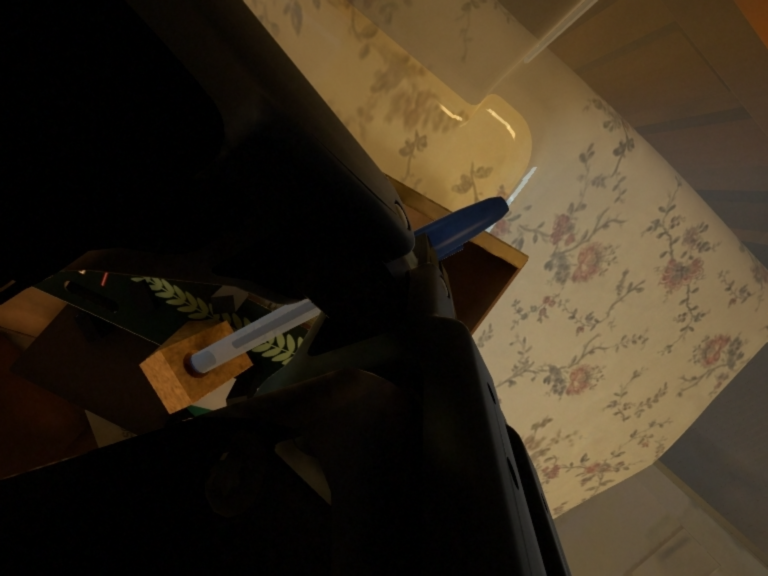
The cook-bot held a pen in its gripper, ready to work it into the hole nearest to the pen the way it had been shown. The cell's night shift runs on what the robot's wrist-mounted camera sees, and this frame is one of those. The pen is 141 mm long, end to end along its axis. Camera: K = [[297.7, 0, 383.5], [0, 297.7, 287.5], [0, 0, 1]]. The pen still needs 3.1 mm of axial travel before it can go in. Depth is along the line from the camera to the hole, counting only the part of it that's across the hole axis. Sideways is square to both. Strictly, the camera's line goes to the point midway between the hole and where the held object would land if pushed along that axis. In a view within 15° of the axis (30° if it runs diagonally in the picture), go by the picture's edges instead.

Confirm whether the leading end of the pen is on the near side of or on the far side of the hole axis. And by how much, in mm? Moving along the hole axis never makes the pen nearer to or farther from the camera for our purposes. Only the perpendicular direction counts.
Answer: Near side, 2.2 mm

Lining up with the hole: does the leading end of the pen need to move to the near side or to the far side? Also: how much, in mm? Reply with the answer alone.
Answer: Far side, 2.2 mm

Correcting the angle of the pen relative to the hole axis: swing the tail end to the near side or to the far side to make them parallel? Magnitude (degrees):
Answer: Near side, 15°

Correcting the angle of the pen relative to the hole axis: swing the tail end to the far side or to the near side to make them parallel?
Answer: Near side

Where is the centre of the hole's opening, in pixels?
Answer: (197, 363)

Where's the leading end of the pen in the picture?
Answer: (196, 364)

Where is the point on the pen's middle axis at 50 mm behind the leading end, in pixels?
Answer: (282, 319)

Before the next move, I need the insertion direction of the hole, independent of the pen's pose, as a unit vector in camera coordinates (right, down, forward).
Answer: [-0.77, 0.39, 0.51]

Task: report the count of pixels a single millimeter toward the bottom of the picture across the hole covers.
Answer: 2.2

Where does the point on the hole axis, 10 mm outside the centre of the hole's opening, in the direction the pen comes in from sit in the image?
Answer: (207, 358)

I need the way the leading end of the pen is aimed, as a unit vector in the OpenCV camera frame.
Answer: [-0.86, 0.43, 0.27]

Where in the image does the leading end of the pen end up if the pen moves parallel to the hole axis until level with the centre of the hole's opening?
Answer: (192, 366)

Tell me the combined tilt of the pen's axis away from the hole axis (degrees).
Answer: 15°
